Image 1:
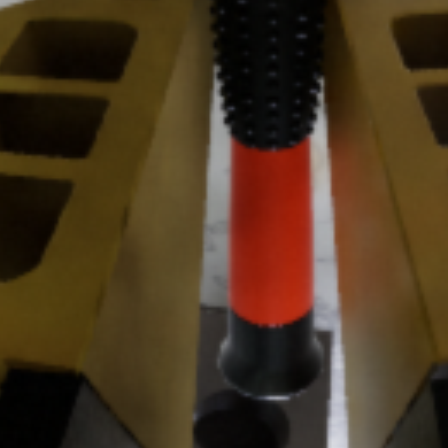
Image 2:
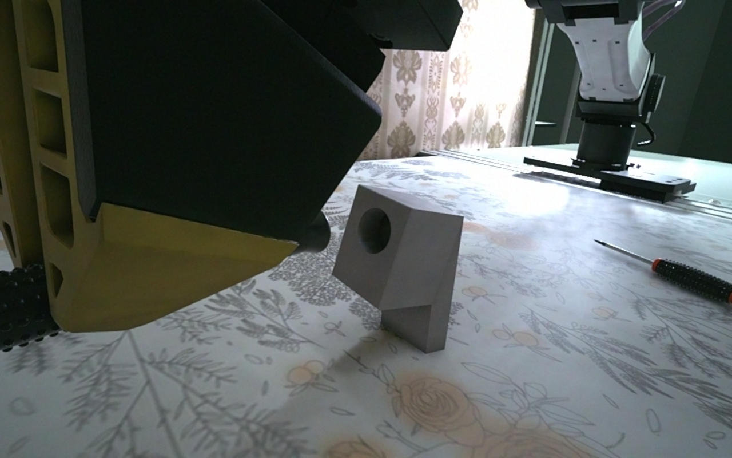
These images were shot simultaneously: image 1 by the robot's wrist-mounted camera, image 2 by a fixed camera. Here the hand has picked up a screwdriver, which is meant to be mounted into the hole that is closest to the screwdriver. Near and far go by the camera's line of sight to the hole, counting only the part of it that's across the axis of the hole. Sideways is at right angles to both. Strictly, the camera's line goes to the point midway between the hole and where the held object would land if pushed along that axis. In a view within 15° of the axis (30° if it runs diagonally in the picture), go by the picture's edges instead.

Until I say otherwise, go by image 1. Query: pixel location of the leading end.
(271, 365)
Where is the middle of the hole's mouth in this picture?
(241, 427)
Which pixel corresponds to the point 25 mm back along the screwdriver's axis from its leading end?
(271, 259)
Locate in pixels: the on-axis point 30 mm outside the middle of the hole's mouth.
(273, 360)
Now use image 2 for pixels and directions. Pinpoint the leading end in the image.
(315, 228)
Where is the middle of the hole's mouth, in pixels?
(373, 230)
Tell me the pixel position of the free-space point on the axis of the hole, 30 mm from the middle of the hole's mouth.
(307, 225)
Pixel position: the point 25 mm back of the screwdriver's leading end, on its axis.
(250, 245)
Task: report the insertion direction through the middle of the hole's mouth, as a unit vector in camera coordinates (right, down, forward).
[0.71, 0.06, 0.70]
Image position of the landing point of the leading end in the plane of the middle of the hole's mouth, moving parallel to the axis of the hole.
(372, 232)
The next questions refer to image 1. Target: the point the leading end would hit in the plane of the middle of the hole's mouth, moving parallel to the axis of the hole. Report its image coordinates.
(243, 423)
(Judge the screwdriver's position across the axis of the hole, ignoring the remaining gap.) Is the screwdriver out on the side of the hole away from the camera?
Yes
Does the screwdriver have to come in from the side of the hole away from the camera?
Yes
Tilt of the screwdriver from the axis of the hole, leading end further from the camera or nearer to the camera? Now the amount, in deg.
8° nearer
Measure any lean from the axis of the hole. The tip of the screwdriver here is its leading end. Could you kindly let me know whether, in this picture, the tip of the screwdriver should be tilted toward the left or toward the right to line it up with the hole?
The tip should be tilted toward the left.
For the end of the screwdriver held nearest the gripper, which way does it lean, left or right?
left
